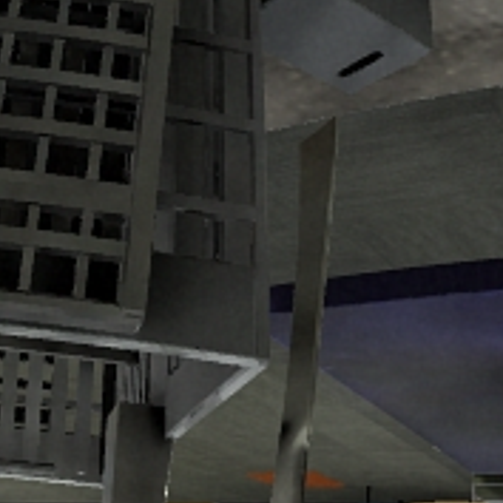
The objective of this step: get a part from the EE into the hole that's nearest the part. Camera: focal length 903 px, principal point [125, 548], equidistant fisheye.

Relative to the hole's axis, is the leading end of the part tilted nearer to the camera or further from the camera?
Further

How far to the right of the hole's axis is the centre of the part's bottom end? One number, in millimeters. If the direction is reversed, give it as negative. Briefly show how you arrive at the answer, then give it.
Leading end at [319, 130], hole at [359, 65]
Gap along the axis ≈ 10.9 mm
Pushed straight in, it lands at [319, 95]
Its miss has a component of 40.0 px to the left
Scale that way ≈ 3.98 px/mm
Offset = 40.0 / 3.98 = 10.1 mm
Answer: -10.1

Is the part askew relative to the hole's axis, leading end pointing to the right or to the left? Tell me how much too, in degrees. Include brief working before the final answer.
Leading end at [319, 130]
50 mm back along its center line: [317, 277]
If it were straight, that would be at [314, 311]
The difference has a component of 3.2 px to the right
At about 4.37 px/mm, that's 3.2 / 4.37 = 0.7 mm
Its back end leans asin(0.7 / 50) = 1° that way, so its leading end points to the left
Answer: 1° left

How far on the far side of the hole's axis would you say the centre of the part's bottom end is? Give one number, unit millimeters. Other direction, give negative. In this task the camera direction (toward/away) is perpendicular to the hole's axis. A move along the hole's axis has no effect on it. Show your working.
Leading end at [319, 130], hole at [359, 65]
Gap along the axis ≈ 10.9 mm
Pushed straight in, it lands at [319, 95]
Its miss has a component of 32.2 px further from the camera
Scale that way ≈ 2.17 px/mm
Offset = 32.2 / 2.17 = 14.8 mm
Answer: 14.8
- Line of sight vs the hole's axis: 54°
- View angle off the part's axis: 41°
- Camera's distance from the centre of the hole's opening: 23.2 cm
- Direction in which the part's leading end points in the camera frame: [0.14, -0.92, 0.37]
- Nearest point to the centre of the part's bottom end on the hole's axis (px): [360, 100]
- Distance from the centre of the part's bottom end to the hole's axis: 17.9 mm
